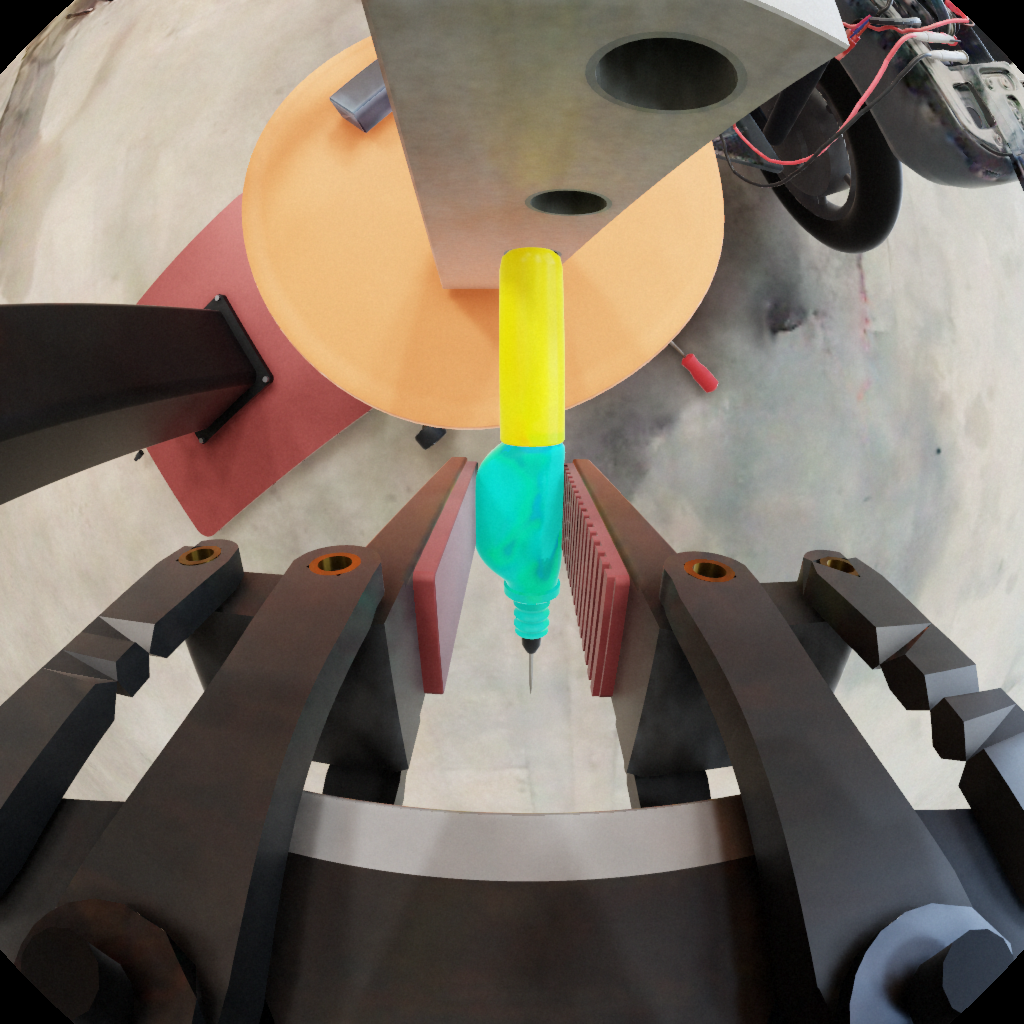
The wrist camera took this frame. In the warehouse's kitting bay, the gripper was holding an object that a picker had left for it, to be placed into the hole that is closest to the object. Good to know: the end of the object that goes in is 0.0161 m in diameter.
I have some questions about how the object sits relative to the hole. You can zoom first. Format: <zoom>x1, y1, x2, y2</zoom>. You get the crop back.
<zoom>300, 130, 660, 490</zoom>
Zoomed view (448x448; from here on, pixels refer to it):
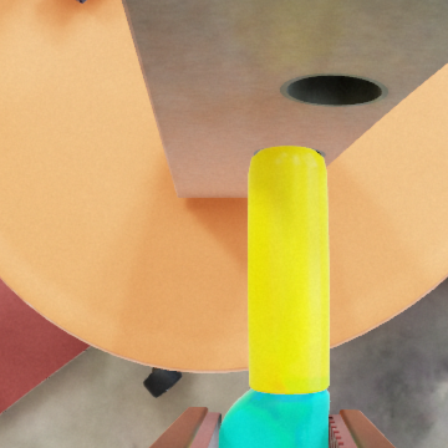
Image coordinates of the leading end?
(287, 148)
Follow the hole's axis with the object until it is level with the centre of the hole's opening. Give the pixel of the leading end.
(287, 90)
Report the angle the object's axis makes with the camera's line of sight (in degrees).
77 degrees
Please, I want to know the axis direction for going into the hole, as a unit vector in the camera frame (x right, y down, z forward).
[0.01, -0.95, -0.32]
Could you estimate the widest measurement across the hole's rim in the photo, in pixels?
96 px
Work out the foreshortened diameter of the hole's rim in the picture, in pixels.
30 px
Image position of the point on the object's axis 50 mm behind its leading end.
(289, 390)
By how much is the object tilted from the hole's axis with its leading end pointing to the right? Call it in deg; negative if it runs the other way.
-1
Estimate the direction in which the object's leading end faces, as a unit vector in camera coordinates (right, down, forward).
[-0.01, -0.94, -0.33]
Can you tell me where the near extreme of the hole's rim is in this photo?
(336, 75)
